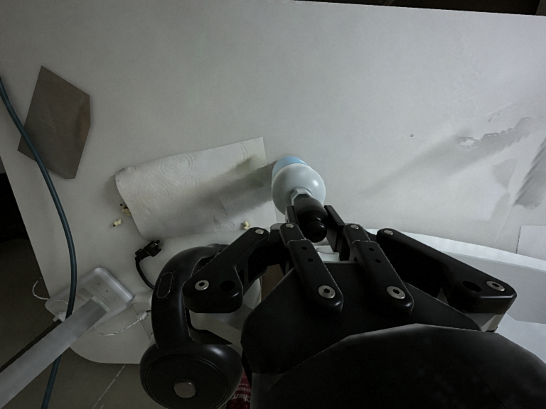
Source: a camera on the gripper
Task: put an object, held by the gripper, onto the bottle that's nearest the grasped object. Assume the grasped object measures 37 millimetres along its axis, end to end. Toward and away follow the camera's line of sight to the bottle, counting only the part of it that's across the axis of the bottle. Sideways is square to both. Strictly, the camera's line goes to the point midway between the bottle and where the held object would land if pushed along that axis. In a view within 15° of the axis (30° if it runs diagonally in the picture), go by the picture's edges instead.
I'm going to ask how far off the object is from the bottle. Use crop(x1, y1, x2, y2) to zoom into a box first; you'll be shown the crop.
crop(250, 140, 350, 240)
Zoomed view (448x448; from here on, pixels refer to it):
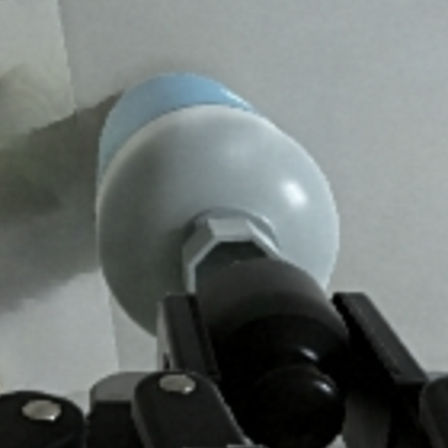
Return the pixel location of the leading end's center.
[256, 323]
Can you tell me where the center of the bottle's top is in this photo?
[235, 280]
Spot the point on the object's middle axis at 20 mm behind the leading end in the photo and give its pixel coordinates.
[276, 373]
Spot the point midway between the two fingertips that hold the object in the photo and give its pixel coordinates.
[258, 338]
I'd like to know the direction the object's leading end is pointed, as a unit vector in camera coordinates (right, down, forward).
[-0.02, -0.39, 0.92]
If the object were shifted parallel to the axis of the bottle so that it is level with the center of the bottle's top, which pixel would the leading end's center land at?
[233, 273]
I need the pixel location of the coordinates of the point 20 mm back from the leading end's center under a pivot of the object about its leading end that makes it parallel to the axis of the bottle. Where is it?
[274, 363]
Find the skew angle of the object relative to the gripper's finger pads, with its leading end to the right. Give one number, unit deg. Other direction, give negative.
0.1
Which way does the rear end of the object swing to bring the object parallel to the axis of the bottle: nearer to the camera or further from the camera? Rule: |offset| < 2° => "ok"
nearer
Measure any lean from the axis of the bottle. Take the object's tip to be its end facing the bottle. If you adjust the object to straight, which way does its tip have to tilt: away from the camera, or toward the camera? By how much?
Away from the camera, 5.4 degrees
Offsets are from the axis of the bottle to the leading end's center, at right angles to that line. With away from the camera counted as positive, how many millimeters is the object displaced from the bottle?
-2 mm
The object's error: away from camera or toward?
Toward the camera.
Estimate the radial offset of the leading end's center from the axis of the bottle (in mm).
2
